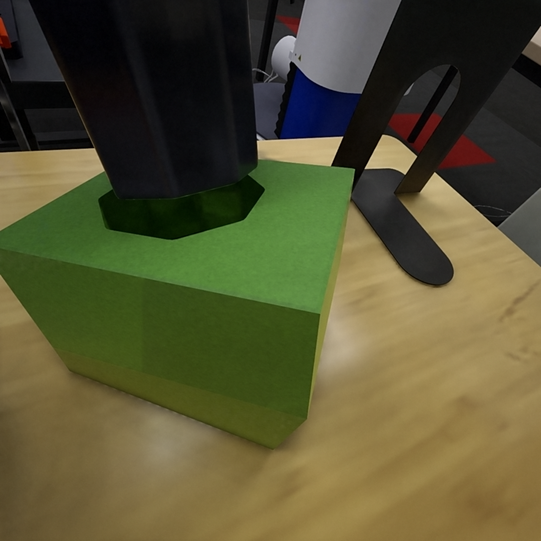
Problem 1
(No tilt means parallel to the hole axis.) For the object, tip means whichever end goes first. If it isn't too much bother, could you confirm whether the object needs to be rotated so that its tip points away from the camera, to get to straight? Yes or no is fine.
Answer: Yes

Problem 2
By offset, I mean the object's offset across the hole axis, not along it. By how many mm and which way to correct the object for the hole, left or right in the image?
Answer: 2 mm left

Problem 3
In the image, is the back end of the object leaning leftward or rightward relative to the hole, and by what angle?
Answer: Leftward, 3°

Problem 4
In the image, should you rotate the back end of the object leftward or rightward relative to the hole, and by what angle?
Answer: Rightward, 3°

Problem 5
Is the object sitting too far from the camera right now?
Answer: Yes

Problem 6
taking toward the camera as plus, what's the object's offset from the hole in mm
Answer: -3 mm

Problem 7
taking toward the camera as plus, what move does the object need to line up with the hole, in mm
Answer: +3 mm
